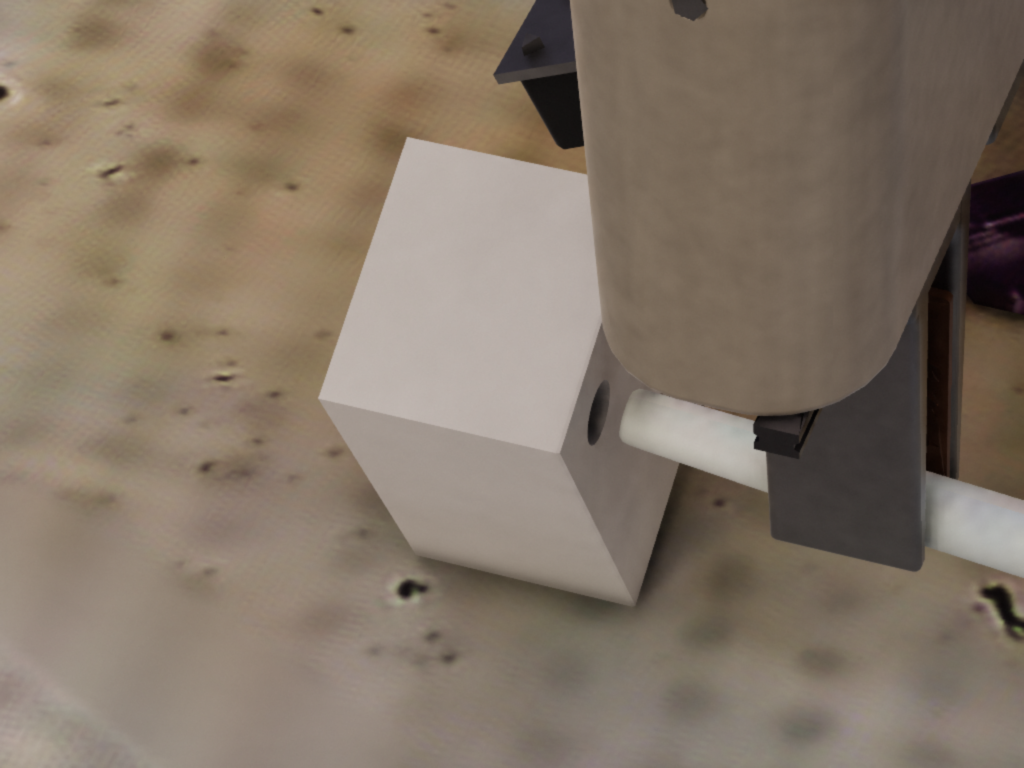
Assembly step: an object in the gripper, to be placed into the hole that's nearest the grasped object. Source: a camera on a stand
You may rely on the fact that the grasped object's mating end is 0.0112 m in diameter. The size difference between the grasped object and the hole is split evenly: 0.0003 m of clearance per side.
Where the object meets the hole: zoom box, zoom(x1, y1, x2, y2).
zoom(500, 270, 770, 540)
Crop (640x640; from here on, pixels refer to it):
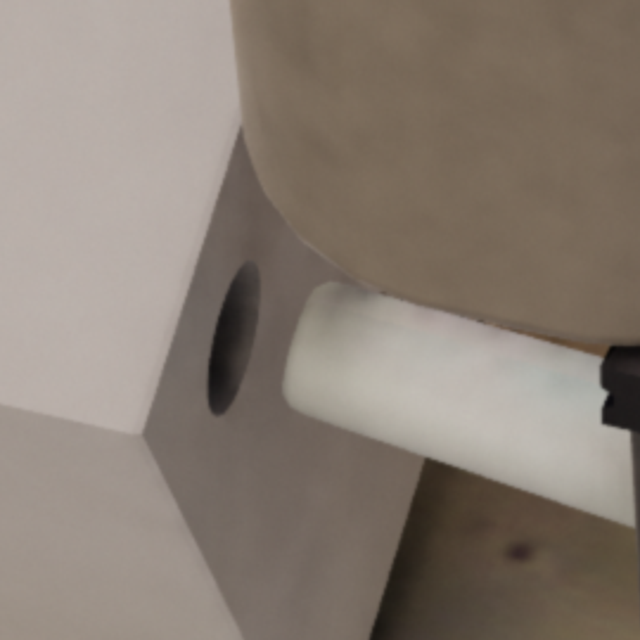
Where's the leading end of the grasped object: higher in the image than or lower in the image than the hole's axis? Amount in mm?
Higher, 0.9 mm
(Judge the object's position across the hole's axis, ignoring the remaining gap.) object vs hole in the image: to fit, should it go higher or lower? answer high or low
low
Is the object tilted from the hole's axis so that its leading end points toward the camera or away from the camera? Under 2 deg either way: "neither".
Toward
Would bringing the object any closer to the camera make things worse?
Yes
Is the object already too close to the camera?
Yes
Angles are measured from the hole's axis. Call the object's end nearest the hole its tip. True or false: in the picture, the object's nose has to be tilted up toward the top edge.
False
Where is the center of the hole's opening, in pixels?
(234, 338)
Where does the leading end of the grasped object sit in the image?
(298, 341)
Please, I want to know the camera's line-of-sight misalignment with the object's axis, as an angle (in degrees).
81 deg
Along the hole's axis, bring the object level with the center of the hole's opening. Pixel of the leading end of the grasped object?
(232, 326)
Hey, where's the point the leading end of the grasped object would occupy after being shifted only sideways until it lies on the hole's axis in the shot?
(299, 353)
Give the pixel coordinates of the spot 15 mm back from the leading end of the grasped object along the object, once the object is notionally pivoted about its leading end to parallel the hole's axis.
(491, 384)
